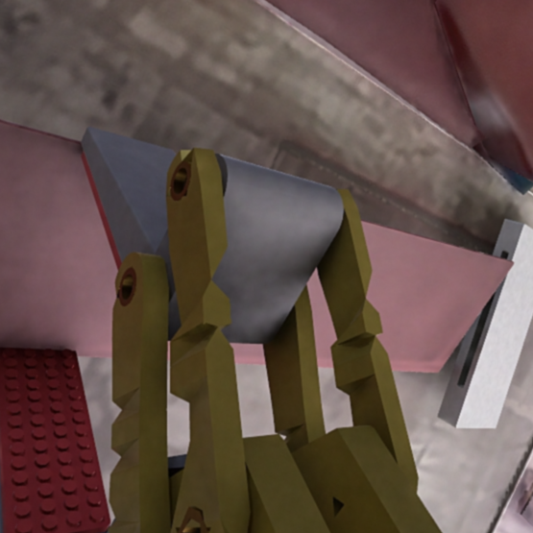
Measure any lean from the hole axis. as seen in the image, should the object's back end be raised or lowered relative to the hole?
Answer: it should be raised.
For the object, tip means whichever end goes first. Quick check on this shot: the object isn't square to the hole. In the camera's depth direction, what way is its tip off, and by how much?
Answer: Toward the camera, 8°
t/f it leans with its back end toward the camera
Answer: false
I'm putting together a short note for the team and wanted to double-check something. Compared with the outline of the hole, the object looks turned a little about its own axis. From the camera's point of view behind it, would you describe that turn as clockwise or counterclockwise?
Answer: Clockwise
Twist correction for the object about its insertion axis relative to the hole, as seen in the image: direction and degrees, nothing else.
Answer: counterclockwise 22°
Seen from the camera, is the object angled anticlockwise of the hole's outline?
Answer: No
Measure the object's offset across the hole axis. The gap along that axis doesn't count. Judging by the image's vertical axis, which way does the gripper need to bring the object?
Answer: Up
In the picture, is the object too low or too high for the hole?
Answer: It's too low in the picture.
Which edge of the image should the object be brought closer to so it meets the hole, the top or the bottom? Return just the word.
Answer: top
